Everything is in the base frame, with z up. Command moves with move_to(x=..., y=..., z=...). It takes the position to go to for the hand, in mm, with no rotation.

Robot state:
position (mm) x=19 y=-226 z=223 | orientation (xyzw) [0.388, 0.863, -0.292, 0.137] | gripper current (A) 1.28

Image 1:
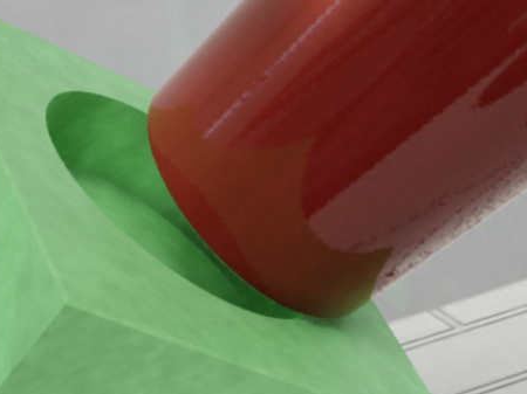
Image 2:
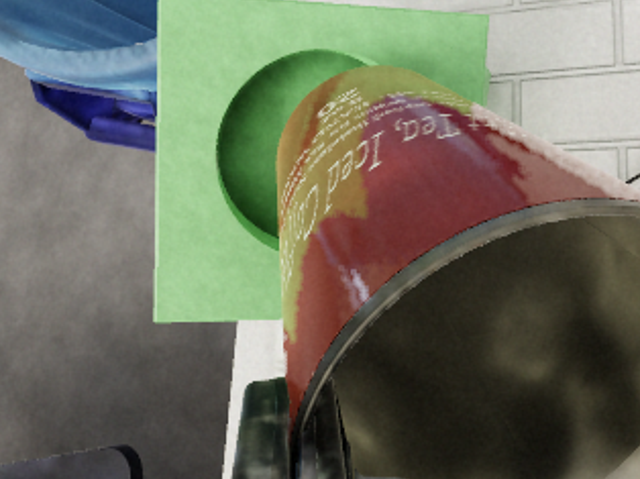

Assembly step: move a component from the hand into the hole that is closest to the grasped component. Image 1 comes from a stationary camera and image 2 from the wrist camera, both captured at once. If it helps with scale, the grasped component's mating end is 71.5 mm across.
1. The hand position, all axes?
x=19 y=-226 z=223
